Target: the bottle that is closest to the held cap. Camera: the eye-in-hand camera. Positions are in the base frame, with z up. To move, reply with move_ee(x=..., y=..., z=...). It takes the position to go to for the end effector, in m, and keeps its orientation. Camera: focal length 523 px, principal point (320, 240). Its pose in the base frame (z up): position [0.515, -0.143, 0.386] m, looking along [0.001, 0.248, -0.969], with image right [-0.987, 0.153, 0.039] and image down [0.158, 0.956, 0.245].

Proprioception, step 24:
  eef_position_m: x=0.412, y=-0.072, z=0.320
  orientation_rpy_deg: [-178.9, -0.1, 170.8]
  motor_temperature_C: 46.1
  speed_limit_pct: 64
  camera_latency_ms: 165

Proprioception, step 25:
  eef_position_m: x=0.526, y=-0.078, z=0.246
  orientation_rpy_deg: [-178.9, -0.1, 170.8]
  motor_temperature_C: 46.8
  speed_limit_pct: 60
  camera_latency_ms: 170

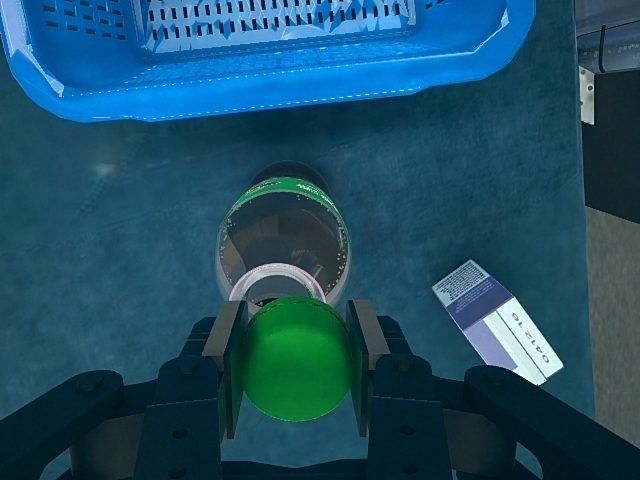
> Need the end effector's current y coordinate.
-0.078
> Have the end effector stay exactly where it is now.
move_ee(x=0.526, y=-0.078, z=0.246)
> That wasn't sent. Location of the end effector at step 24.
x=0.412, y=-0.072, z=0.320
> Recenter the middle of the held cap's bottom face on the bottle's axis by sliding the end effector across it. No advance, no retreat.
move_ee(x=0.532, y=-0.079, z=0.246)
